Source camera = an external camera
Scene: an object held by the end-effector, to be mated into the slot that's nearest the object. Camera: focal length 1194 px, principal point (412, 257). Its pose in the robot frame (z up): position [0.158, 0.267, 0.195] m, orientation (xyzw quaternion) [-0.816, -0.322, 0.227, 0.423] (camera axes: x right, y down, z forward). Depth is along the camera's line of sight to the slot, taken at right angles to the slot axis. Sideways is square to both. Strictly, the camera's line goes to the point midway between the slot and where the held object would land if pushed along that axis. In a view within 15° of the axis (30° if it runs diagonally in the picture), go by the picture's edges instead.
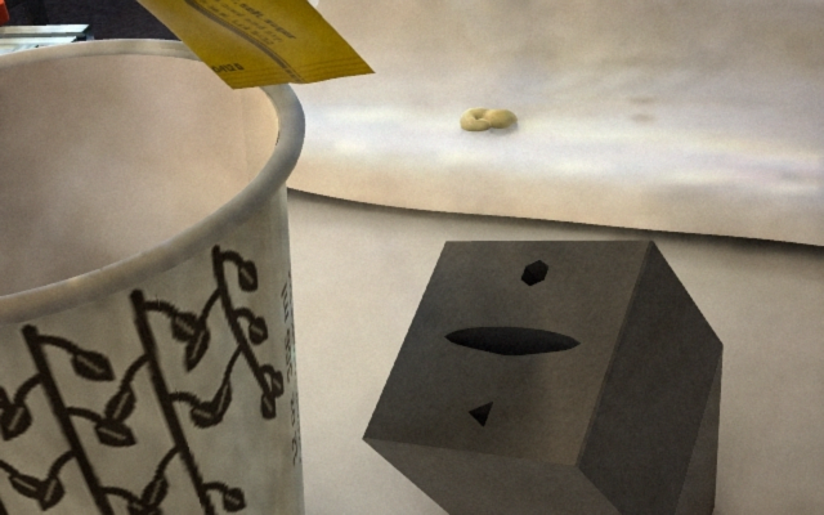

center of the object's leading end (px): (300, 83)
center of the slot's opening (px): (509, 341)
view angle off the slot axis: 44 degrees
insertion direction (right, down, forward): [0.52, 0.57, 0.64]
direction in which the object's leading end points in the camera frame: [0.54, 0.50, 0.68]
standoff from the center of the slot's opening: 67.9 mm
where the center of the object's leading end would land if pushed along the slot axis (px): (511, 324)
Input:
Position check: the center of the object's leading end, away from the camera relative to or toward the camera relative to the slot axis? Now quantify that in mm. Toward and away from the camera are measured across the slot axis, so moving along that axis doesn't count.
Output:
2.8 mm away
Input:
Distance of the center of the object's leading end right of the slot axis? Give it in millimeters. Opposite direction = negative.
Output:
2.3
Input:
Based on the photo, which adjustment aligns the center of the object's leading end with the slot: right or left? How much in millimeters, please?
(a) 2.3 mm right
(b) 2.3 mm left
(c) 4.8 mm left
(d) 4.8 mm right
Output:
b
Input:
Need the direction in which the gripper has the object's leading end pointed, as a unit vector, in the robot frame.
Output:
[0.10, 0.54, -0.84]
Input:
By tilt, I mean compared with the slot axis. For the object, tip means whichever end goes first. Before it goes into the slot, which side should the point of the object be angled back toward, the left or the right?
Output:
It should be angled back toward the left.
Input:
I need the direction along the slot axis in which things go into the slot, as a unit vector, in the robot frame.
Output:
[0.13, 0.47, -0.87]
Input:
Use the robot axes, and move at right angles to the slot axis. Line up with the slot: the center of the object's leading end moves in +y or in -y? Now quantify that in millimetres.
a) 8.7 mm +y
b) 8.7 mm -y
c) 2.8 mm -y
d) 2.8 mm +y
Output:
c
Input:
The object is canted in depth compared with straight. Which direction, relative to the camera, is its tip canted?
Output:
Away from the camera
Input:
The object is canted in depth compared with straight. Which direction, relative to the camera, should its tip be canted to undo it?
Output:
Toward the camera
